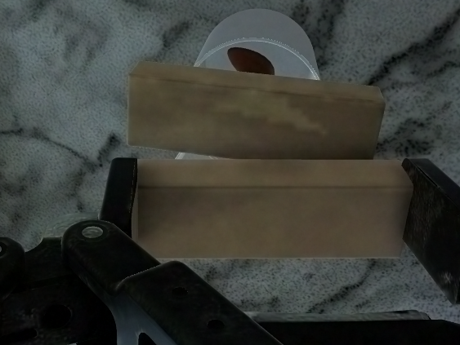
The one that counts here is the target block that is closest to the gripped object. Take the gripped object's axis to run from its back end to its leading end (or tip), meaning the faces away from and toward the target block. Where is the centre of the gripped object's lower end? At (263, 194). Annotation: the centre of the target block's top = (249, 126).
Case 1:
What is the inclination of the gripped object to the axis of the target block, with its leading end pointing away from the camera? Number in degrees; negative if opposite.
-3
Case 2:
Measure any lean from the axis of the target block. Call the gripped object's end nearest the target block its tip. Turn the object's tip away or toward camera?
away
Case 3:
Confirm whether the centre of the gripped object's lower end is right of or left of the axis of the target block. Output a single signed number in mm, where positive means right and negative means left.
6
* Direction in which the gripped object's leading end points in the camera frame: [-0.04, -0.46, 0.89]
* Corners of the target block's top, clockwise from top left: (127, 72), (388, 103), (370, 179), (124, 146)
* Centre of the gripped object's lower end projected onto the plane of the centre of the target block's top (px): (265, 173)
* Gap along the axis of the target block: 13 mm
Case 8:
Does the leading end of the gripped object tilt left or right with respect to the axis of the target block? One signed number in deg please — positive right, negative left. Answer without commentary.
-11
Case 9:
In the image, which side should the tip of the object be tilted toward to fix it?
Right
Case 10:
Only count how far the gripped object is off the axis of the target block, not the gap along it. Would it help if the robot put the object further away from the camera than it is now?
No
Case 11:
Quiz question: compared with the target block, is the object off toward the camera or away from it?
Away from it
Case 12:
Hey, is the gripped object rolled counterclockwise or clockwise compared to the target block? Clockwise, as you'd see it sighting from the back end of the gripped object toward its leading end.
Counterclockwise
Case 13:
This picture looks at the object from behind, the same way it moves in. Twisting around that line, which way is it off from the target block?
Counterclockwise.
